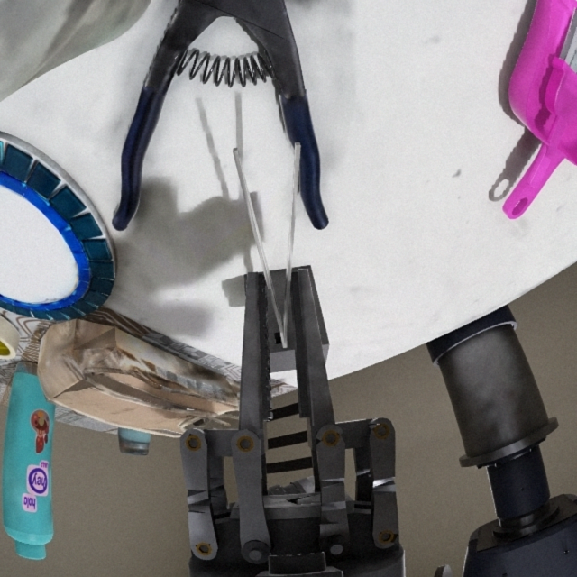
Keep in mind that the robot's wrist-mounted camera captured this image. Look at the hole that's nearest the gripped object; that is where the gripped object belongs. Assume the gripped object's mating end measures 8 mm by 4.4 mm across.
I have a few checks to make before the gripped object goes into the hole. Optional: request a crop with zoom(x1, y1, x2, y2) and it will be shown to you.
zoom(240, 310, 340, 410)
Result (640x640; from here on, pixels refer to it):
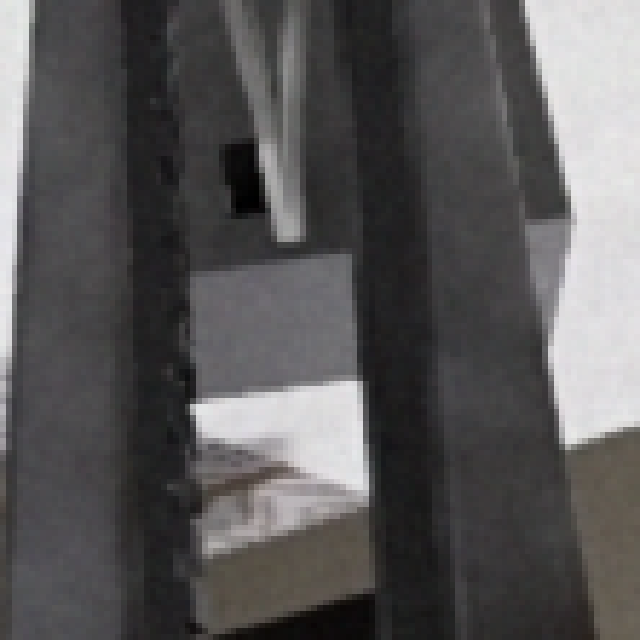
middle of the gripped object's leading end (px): (287, 214)
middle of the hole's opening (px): (248, 177)
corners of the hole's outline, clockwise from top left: (218, 144), (267, 137), (279, 211), (229, 218)
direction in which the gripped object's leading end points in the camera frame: [0.03, 0.58, 0.81]
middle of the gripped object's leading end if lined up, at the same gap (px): (246, 164)
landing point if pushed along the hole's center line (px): (289, 227)
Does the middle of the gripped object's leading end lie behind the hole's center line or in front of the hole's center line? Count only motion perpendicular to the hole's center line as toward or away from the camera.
in front
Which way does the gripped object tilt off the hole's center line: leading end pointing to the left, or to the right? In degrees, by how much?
0.8° left
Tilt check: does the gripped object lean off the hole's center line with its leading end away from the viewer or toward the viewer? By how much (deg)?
0.5° toward
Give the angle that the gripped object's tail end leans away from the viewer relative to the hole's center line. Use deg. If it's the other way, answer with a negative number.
0.5
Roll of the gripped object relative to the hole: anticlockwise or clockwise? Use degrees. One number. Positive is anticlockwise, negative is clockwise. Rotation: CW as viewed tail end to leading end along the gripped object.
-3.8
